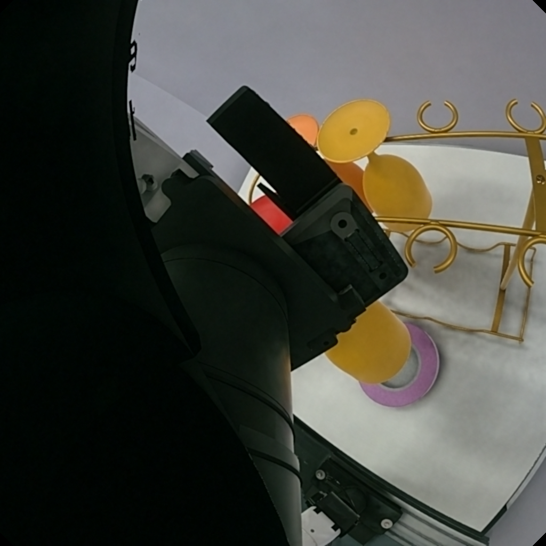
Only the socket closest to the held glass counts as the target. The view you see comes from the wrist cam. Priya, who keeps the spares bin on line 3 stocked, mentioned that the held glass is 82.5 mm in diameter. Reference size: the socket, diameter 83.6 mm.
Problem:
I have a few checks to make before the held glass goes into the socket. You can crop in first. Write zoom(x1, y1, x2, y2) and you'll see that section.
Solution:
zoom(300, 280, 450, 430)
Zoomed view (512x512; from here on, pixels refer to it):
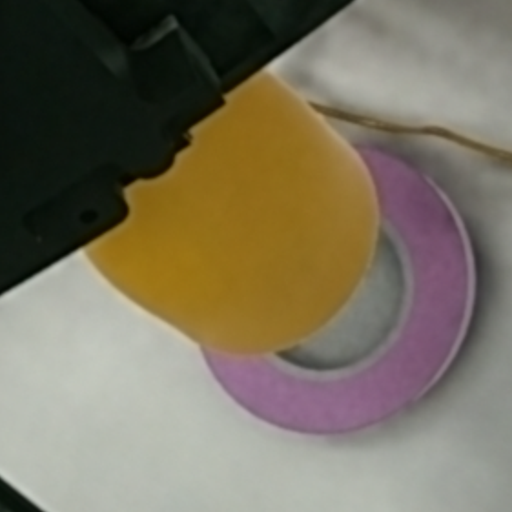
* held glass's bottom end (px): (260, 234)
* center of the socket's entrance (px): (324, 288)
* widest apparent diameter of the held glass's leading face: 251 px
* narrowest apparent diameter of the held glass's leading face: 206 px
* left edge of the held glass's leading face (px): (153, 253)
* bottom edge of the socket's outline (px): (329, 370)
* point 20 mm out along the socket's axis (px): (313, 289)
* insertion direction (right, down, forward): [0.66, 0.30, 0.69]
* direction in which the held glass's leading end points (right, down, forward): [0.68, 0.53, 0.51]
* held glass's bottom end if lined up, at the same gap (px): (197, 288)
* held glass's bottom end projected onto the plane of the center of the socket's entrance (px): (366, 252)
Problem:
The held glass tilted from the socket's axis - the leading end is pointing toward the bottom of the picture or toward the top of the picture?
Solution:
down
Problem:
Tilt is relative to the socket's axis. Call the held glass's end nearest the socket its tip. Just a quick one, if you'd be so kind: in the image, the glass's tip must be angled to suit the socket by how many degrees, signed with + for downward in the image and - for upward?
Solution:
-16.1°
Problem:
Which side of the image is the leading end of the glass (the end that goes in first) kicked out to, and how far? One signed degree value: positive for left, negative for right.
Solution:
-3.6°
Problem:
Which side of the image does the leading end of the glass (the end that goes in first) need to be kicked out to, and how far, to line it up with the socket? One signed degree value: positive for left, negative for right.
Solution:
3.6°
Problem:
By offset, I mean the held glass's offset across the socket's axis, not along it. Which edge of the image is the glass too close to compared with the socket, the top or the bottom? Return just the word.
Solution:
top
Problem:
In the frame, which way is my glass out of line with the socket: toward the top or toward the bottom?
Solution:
top
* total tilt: 16.5°
